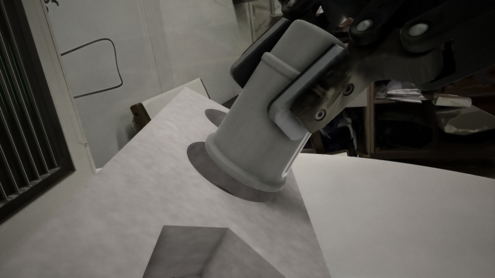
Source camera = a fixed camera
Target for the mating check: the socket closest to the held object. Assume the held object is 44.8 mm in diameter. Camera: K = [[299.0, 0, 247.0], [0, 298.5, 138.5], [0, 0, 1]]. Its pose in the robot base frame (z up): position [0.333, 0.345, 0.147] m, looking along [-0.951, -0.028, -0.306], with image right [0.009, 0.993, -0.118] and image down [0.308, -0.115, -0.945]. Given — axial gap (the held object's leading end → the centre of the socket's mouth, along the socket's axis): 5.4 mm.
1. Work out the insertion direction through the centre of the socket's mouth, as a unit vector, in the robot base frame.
[-0.02, -0.58, -0.82]

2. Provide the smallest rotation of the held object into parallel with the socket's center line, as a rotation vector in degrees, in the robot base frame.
[0, -1, 0]

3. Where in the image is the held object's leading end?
(244, 163)

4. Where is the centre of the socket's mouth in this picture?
(232, 169)

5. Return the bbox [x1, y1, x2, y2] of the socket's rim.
[186, 141, 275, 202]

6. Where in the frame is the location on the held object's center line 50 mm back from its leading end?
(297, 75)

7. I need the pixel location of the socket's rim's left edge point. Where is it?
(190, 144)

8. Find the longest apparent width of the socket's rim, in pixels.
99 px

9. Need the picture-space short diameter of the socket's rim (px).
40 px

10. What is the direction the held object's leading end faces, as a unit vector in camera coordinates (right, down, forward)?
[-0.48, 0.82, 0.30]

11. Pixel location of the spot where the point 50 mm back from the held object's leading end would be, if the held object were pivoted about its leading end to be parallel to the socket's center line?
(296, 74)

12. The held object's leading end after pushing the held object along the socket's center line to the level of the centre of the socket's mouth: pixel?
(239, 172)

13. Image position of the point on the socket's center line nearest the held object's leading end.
(237, 160)
